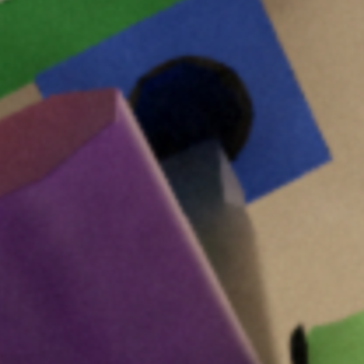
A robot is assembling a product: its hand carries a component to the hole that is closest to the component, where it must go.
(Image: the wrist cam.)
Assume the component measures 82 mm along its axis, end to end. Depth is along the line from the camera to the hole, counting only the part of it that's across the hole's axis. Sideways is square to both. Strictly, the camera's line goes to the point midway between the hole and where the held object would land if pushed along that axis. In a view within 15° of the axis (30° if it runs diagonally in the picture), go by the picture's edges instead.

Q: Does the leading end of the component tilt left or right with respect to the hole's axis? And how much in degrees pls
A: 9° right

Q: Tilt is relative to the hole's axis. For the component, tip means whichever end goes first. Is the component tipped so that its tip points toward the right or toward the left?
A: Its tip points toward the right.

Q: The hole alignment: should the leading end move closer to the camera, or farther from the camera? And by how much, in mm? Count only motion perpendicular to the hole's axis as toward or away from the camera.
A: 5.2 mm closer

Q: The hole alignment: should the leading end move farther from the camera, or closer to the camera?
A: Closer
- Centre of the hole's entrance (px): (188, 119)
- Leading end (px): (198, 169)
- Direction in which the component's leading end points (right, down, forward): [-0.07, -0.38, 0.92]
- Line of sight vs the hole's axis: 23°
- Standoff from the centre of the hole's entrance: 2.5 mm
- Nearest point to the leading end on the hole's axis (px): (192, 126)
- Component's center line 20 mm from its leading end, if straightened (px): (237, 236)
